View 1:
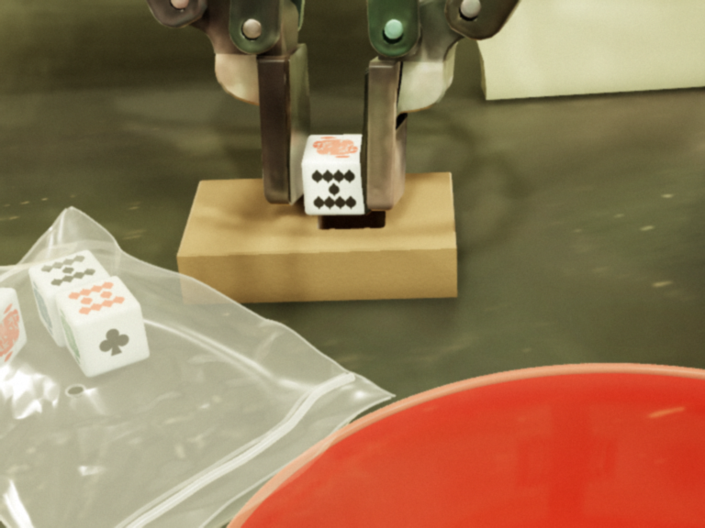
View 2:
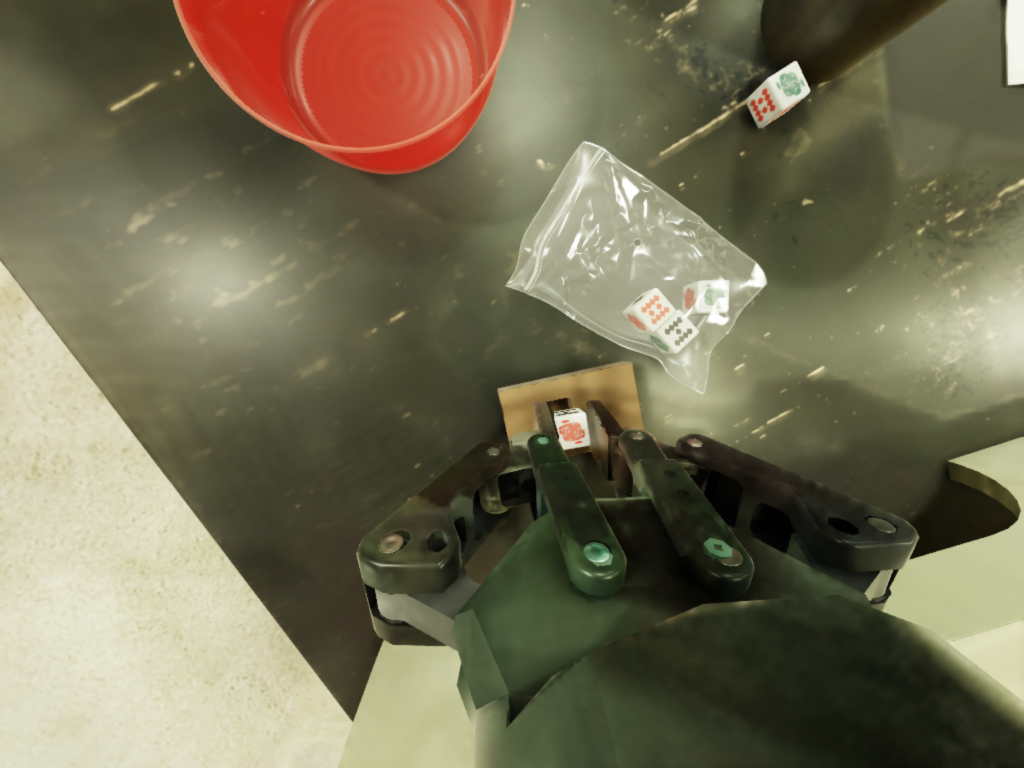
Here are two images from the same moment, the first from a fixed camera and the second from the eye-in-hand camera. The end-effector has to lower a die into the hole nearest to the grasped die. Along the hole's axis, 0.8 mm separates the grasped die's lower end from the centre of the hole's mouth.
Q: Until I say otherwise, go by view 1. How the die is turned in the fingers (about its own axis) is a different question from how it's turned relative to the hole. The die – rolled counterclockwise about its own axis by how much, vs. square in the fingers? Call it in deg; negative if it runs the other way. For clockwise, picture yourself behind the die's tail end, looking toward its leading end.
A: 8

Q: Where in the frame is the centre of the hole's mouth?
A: (352, 212)

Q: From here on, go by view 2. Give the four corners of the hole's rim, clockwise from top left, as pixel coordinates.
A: (536, 404), (570, 396), (576, 430), (543, 437)

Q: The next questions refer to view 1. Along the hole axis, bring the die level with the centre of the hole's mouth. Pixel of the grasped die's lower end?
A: (338, 204)

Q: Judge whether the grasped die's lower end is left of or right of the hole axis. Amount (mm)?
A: Left, 3.3 mm

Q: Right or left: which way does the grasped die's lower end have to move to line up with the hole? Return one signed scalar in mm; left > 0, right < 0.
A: -3.3

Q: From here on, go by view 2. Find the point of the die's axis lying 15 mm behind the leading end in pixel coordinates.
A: (572, 431)

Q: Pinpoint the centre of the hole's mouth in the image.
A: (556, 417)

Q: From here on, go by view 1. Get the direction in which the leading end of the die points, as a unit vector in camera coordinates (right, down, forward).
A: [0.06, 0.85, 0.53]

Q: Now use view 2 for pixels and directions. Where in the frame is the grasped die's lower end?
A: (565, 425)

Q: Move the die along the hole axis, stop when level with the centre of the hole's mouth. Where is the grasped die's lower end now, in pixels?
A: (565, 424)

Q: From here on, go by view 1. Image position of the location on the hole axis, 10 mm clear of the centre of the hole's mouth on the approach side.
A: (349, 177)

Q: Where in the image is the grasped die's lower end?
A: (338, 201)

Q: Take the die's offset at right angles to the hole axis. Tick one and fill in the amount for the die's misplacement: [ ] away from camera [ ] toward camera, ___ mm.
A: Away from camera, 5.1 mm

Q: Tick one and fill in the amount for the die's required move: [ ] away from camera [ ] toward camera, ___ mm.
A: Toward camera, 5.1 mm
